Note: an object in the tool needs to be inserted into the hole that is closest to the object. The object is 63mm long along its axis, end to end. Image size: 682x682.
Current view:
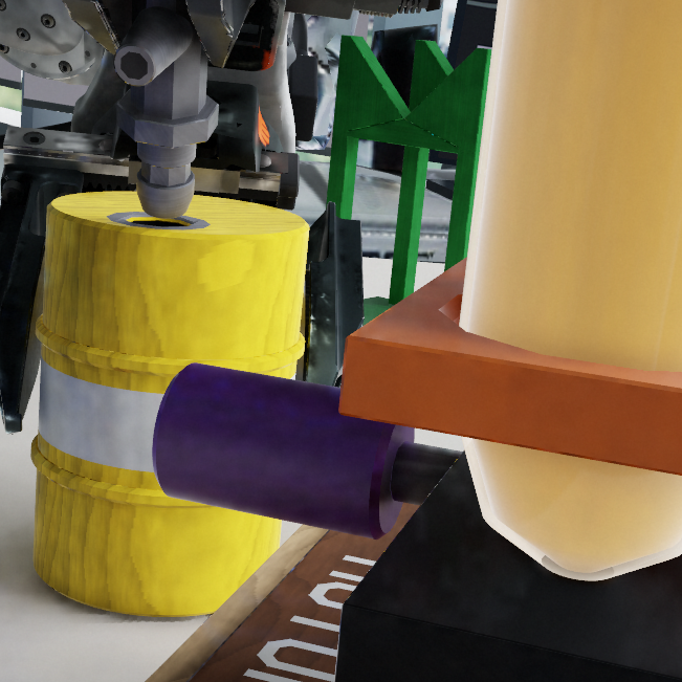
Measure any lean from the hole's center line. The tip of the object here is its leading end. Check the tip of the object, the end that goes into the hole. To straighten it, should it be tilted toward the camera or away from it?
Toward the camera

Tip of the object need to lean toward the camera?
Yes

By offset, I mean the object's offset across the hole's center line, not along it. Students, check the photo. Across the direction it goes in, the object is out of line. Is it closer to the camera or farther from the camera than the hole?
Closer

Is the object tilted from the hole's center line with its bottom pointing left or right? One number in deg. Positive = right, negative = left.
1.2

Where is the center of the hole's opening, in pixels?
(158, 220)

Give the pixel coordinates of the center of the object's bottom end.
(164, 208)

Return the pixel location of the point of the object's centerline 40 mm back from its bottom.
(170, 26)

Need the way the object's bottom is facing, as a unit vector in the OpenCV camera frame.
[-0.08, 0.80, 0.59]

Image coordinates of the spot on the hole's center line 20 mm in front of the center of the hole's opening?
(163, 128)

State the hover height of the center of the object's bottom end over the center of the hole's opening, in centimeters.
0.40 cm

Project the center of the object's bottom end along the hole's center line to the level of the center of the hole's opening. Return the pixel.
(163, 227)
